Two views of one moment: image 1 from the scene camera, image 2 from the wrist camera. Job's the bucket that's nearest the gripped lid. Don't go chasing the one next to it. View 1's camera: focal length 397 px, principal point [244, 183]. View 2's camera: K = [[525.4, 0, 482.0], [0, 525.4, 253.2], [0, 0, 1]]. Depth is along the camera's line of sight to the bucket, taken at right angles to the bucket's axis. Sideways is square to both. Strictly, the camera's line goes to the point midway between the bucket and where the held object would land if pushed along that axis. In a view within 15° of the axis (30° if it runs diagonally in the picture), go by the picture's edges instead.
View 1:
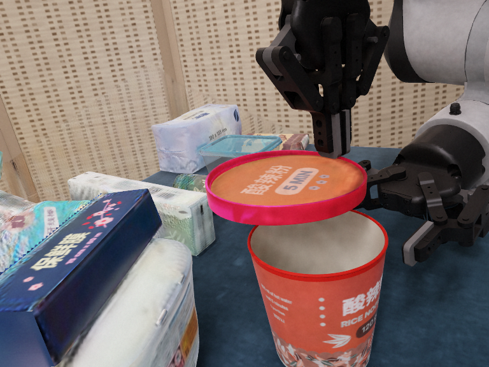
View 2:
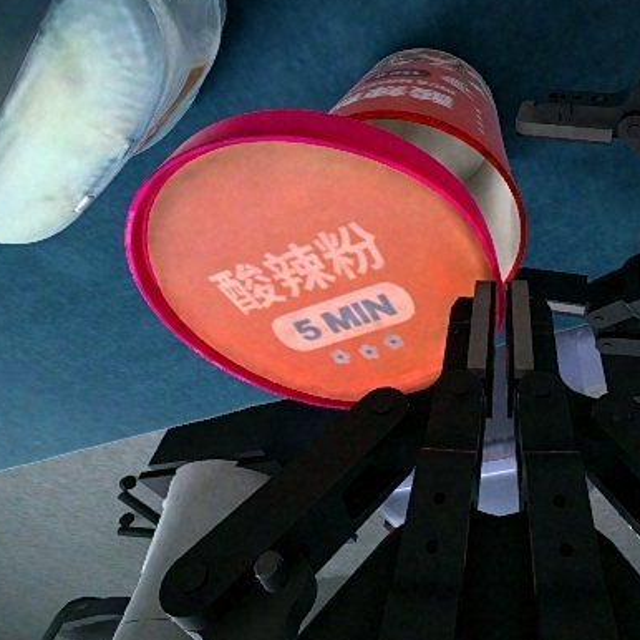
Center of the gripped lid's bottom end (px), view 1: [284, 191]
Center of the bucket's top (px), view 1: [315, 234]
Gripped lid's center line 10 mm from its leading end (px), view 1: [283, 179]
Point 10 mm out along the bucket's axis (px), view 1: [314, 223]
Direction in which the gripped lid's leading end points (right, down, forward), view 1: [0.13, 0.92, 0.36]
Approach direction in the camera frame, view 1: [0.12, 0.92, 0.37]
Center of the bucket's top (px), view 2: [397, 238]
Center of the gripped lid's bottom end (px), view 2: [331, 275]
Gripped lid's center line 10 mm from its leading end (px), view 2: [324, 294]
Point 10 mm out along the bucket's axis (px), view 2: [393, 252]
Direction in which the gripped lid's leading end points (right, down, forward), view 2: [0.02, -0.62, 0.79]
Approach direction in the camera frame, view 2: [0.02, -0.63, 0.78]
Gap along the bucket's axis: 40 mm
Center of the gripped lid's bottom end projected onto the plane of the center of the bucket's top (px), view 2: [355, 210]
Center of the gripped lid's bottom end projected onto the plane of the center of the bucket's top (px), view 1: [288, 236]
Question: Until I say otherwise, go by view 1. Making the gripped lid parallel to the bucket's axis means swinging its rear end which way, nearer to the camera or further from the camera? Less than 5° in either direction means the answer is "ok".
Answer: ok
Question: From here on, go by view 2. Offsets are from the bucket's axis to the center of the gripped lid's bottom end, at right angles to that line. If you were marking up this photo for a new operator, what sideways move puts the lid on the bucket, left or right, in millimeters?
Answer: Right, 19 mm
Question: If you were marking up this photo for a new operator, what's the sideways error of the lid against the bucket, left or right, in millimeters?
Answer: Left, 19 mm
